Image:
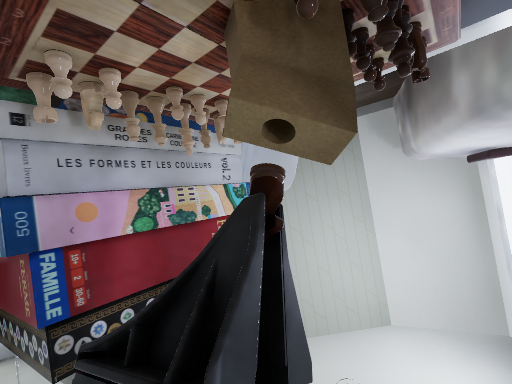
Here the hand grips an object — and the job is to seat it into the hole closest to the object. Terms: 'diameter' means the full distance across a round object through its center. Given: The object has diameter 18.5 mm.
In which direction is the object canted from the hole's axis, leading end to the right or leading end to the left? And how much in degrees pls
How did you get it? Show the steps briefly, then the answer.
Leading end at (267, 171)
20 mm back along its center line: (265, 208)
If it were straight, that would be at (262, 205)
The difference has a component of 3.4 px to the right
At about 2.07 px/mm, that's 3.4 / 2.07 = 1.6 mm
Its tail end leans asin(1.6 / 20) = 5° that way, so its leading end points to the left
Answer: 5° left

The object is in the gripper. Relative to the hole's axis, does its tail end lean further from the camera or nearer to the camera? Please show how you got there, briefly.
If it were straight, the object would be seen about 55° from end-on
It's seen about 62° from end-on
Its tail end leans 62 - 55 = 7° further from the camera, so its leading end points nearer to the camera
Answer: further

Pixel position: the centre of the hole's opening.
(278, 131)

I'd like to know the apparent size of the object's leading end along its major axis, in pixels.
36

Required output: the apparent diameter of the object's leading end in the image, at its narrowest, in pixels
17

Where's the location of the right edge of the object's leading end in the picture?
(285, 173)

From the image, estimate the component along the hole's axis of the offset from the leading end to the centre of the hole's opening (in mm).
28.4

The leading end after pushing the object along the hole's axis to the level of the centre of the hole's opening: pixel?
(274, 131)
